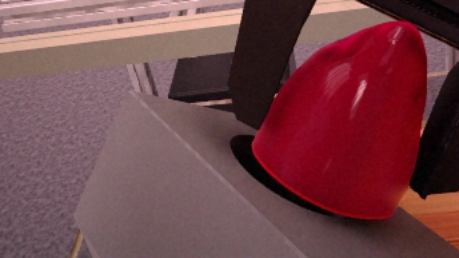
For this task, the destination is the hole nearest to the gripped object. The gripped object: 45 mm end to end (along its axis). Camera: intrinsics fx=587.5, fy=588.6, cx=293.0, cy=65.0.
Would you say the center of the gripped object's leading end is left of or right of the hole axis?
Right

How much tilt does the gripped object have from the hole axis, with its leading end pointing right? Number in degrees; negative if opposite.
-0.4

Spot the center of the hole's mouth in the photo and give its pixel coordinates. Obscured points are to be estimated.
[303, 176]

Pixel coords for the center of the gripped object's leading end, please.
[320, 177]

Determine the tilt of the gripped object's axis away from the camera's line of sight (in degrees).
74.2°

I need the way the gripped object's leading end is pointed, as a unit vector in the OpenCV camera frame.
[-0.43, 0.89, 0.13]

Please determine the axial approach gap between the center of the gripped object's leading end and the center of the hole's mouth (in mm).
2 mm

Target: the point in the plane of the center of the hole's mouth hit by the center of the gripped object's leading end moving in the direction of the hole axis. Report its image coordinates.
[317, 185]
